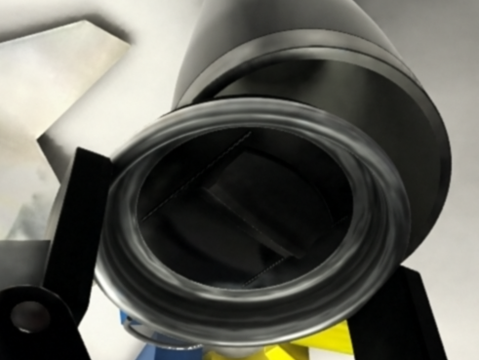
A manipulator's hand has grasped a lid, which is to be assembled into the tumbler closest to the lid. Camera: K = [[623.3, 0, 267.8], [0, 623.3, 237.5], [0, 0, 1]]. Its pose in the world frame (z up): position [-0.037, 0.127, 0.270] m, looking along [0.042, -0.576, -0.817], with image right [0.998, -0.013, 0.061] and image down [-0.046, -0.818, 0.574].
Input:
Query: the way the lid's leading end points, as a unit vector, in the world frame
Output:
[0.00, 0.15, -0.99]
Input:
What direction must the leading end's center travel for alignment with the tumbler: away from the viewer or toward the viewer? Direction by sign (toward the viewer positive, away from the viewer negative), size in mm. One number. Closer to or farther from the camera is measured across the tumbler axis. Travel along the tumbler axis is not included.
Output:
-1.9
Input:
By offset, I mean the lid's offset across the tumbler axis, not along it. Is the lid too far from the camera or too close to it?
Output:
Too close to the camera, by 1.9 mm.
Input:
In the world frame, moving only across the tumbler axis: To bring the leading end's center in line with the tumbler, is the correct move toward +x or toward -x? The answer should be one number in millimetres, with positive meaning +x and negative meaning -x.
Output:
15.1
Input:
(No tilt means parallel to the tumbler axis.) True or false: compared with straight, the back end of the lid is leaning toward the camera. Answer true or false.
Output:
false
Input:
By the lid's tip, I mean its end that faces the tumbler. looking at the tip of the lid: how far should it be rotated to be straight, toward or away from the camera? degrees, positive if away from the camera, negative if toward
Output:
+9°
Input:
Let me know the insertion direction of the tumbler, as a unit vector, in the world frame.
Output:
[0.00, 0.00, -1.00]
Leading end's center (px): (245, 213)
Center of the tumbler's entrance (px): (306, 190)
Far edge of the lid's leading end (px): (262, 303)
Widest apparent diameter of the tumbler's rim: 270 px
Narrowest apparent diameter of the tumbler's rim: 231 px
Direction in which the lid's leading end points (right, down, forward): [-0.07, -0.69, 0.72]
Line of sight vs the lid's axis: 41°
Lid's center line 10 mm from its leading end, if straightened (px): (247, 238)
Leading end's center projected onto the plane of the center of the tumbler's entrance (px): (244, 192)
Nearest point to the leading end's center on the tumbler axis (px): (311, 211)
